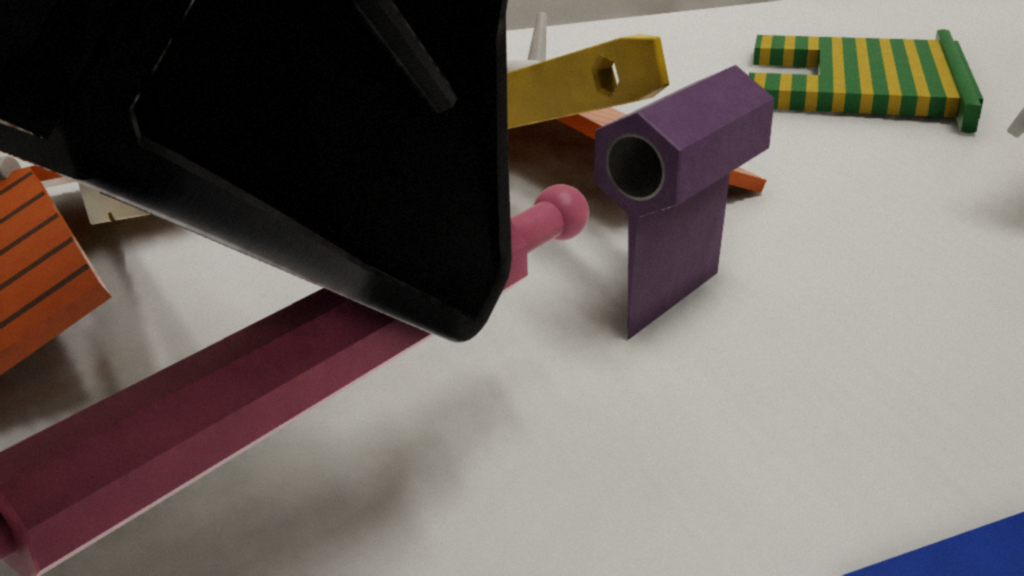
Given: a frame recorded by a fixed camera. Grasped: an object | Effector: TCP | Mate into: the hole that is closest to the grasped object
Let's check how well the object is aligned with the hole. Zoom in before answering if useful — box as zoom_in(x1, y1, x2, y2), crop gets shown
zoom_in(510, 60, 740, 290)
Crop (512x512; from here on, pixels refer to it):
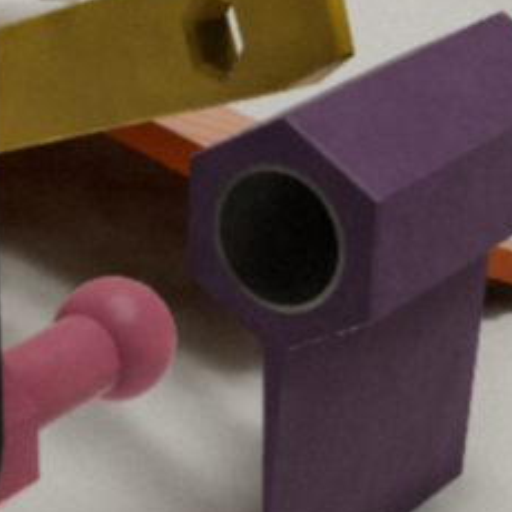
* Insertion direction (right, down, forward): [0.63, -0.38, 0.68]
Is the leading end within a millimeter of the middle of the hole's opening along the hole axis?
No
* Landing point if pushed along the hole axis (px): (302, 235)
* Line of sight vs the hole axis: 38°
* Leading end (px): (149, 319)
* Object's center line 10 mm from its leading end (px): (66, 365)
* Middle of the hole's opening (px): (277, 239)
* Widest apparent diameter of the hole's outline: 141 px
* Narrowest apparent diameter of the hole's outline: 112 px
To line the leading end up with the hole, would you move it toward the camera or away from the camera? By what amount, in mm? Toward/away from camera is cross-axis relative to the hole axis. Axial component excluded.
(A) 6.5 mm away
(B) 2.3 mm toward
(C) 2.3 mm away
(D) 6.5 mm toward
C
